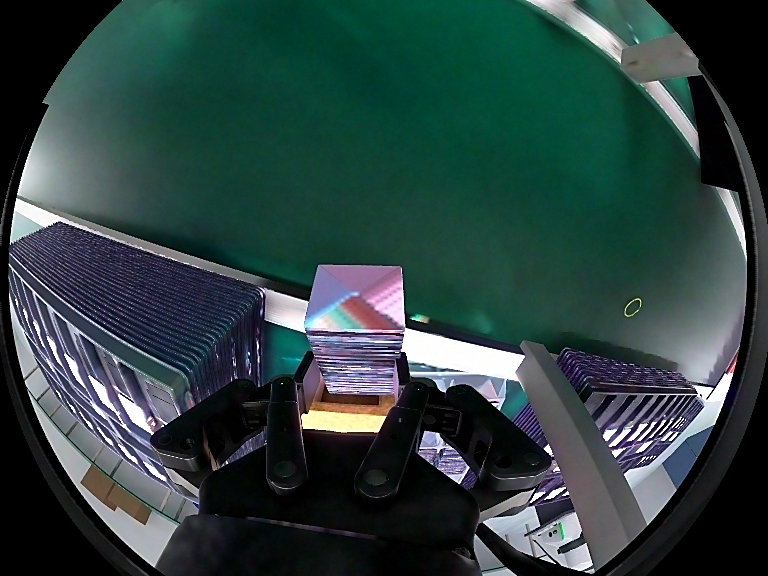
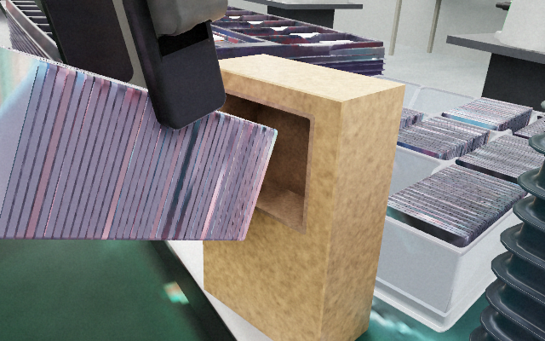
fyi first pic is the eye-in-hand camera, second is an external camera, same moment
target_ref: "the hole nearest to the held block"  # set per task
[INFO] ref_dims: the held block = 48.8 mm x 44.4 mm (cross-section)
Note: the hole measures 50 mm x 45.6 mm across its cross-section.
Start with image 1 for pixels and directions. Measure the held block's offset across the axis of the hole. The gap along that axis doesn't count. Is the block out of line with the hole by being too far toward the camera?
No

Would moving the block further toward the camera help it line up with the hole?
Yes

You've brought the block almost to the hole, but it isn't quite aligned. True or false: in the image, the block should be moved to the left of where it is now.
True

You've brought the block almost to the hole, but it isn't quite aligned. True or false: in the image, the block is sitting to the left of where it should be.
False

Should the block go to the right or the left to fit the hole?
It should go to the left.

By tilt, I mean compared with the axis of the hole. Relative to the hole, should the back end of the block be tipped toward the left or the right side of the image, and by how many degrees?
Toward the right side, 2.3 degrees

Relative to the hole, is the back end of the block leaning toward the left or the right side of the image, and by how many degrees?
Toward the left side, 2.3 degrees

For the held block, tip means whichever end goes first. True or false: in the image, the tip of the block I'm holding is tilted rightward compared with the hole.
True

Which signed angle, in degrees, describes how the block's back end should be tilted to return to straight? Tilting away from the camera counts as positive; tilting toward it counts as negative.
+22.6°

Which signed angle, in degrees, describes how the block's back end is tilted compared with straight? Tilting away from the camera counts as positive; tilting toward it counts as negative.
-22.6°
